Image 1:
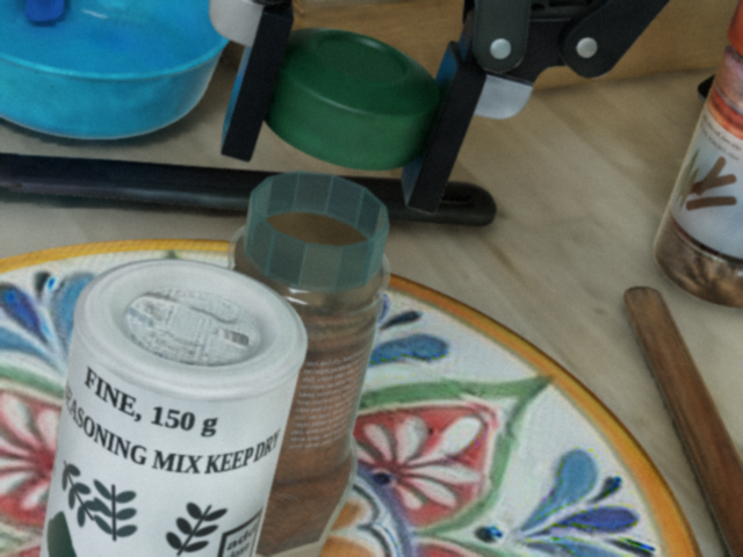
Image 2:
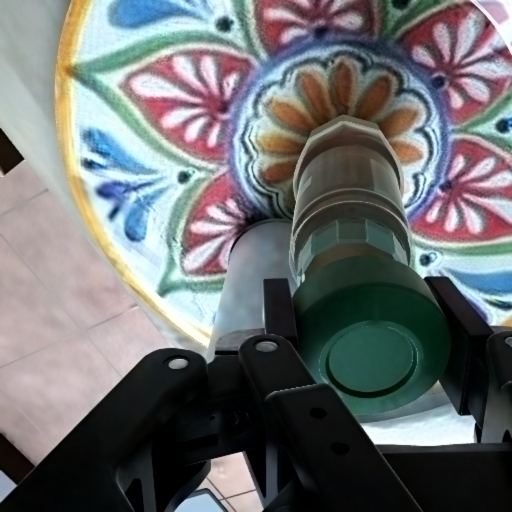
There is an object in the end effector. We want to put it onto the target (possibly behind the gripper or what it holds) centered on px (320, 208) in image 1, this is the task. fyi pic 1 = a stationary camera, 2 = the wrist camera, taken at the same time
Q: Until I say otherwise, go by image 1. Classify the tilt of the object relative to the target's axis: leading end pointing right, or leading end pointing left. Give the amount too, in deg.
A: 6 degrees left
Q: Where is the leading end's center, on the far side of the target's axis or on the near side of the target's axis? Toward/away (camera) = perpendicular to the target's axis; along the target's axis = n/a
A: Far side
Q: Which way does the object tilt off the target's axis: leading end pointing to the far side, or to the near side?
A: Near side
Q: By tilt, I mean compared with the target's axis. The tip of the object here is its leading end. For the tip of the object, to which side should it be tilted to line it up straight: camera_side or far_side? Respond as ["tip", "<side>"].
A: ["tip", "far_side"]
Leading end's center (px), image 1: (339, 125)
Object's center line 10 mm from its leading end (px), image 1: (351, 89)
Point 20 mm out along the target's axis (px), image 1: (335, 138)
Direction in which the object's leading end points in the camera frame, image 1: [-0.29, 0.80, 0.52]
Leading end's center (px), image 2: (360, 319)
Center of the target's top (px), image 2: (353, 288)
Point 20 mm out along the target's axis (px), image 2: (355, 328)
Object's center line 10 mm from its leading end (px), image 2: (365, 341)
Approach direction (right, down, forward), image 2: [0.11, -0.51, 0.85]
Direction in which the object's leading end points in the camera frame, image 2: [0.00, -0.48, 0.88]
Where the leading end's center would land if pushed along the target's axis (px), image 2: (356, 276)
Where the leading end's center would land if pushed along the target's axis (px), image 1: (324, 199)
